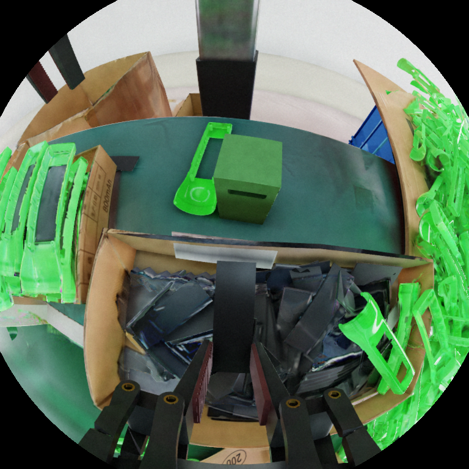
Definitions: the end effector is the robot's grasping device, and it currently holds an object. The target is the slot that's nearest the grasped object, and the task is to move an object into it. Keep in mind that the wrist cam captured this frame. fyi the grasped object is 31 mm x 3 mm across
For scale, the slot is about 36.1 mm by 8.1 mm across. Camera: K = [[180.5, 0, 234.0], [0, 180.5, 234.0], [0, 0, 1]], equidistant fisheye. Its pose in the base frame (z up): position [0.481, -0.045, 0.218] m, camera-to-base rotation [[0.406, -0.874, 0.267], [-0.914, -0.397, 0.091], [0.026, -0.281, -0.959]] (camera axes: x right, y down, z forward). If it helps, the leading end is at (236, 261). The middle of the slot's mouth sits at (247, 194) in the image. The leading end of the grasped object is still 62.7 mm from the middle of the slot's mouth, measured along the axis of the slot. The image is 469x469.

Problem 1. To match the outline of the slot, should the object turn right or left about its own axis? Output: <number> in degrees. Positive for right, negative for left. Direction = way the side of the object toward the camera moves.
2

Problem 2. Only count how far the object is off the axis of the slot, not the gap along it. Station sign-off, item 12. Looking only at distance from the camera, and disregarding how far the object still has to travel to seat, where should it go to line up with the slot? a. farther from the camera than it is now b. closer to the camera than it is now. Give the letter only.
a

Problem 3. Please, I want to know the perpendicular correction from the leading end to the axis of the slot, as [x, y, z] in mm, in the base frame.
[0.0, -0.2, -2.8]

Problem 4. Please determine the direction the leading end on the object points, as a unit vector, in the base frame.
[0.93, 0.36, 0.01]

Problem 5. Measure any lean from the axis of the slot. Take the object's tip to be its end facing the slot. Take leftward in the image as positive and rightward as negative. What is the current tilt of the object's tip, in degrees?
6°

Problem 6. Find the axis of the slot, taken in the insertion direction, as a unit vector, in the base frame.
[0.97, 0.26, 0.00]
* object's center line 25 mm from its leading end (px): (234, 293)
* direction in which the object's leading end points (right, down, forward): [0.05, -0.96, 0.27]
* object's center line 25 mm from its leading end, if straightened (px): (231, 293)
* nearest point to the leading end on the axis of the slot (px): (236, 262)
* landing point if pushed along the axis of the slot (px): (247, 192)
